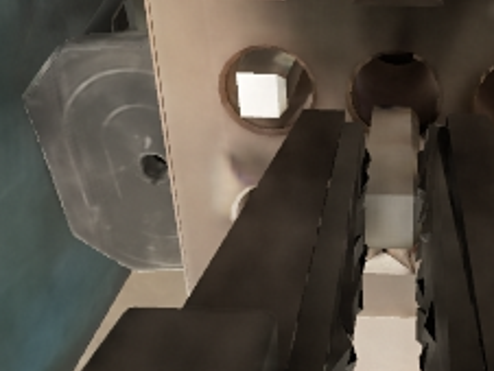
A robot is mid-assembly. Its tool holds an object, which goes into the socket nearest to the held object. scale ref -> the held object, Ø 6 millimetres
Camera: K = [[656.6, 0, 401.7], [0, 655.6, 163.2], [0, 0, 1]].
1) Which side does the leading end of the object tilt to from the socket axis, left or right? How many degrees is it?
0 degrees
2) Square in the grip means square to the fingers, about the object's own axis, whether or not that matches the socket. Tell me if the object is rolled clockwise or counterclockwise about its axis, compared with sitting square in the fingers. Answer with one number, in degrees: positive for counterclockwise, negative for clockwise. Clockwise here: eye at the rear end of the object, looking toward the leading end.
1
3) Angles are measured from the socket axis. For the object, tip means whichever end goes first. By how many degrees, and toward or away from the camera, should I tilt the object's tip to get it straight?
5 degrees, toward the camera.
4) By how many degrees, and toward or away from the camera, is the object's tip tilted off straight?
5 degrees, away from the camera.
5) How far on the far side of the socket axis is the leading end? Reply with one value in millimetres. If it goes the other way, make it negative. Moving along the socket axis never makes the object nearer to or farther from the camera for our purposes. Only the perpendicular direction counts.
4
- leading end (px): [395, 126]
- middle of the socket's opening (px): [394, 97]
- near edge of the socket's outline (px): [396, 54]
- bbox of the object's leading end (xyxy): [373, 105, 418, 147]
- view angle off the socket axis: 23 degrees
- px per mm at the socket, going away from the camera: 6.9
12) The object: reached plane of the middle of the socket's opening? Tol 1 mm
yes
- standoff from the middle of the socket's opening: 1 mm
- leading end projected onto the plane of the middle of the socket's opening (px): [395, 124]
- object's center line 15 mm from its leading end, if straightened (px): [393, 182]
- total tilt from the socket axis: 5 degrees
